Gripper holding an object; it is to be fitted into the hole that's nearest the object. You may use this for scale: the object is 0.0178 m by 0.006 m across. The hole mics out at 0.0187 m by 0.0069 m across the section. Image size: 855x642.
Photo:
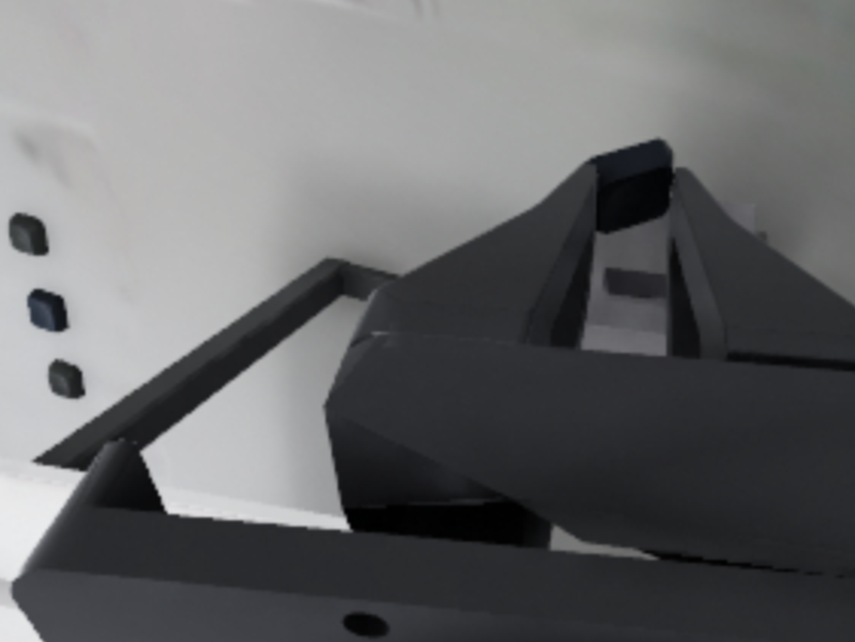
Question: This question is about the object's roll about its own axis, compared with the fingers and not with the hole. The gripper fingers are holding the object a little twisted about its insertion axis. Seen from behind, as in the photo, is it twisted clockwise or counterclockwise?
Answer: Counterclockwise
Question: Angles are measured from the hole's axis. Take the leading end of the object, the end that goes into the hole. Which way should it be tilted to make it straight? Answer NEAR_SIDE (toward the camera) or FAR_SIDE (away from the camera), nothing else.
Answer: FAR_SIDE
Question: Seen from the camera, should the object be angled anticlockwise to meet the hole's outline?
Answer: No
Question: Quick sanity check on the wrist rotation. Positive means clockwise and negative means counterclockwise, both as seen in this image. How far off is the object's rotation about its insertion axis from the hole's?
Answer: -32°
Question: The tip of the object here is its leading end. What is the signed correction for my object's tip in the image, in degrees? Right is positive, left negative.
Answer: 5°
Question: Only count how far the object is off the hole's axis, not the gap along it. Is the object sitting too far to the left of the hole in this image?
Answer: Yes
